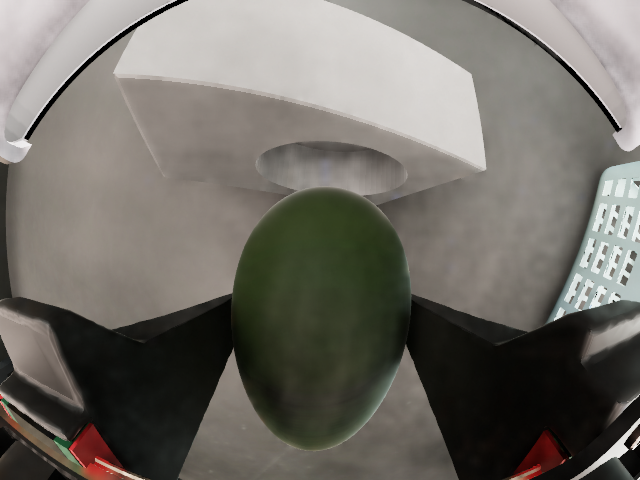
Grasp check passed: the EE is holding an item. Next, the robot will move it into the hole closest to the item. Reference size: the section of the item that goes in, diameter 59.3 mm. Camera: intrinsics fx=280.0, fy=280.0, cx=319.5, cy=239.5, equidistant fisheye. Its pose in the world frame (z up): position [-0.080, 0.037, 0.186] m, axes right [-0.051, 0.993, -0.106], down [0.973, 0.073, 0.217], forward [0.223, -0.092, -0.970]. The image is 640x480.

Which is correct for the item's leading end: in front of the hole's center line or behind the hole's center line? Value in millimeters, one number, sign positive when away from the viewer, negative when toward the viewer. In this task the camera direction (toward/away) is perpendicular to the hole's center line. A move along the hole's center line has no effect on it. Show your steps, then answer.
Leading end at [330, 190], hole at [331, 175]
Gap along the axis ≈ 8.4 mm
Pushed straight in, it lands at [332, 170]
Its miss has a component of 4.9 px toward the viewer
Scale that way ≈ 0.85 px/mm
Offset = 4.9 / 0.85 = 5.8 mm
Answer: -5.8
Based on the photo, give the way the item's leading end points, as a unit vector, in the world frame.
[-0.94, 0.00, -0.35]
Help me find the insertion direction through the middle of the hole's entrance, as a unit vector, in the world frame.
[-0.94, 0.00, -0.33]
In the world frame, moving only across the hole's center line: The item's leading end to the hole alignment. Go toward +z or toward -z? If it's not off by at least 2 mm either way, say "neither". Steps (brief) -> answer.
Move to the right ≈ -0.4 mm, along [0.02, 1.00, -0.07]
Move away from the viewer ≈ 5.7 mm, along [0.33, -0.07, -0.94]
z: -0.4 × -0.07 + 5.7 × -0.94 = -5.3 mm
Answer: -z
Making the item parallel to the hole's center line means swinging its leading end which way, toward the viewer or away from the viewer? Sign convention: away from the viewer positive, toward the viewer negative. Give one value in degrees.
-1
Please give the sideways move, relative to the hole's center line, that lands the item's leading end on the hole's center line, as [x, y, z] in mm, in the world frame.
[1.9, -0.8, -5.4]
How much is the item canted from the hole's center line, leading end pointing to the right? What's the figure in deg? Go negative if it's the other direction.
0
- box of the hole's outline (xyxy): [255, 141, 407, 195]
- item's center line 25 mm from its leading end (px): [325, 255]
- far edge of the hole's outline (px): [329, 195]
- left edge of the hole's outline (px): [257, 170]
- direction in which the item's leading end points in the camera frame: [0.08, -0.99, 0.13]
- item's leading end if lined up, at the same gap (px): [329, 194]
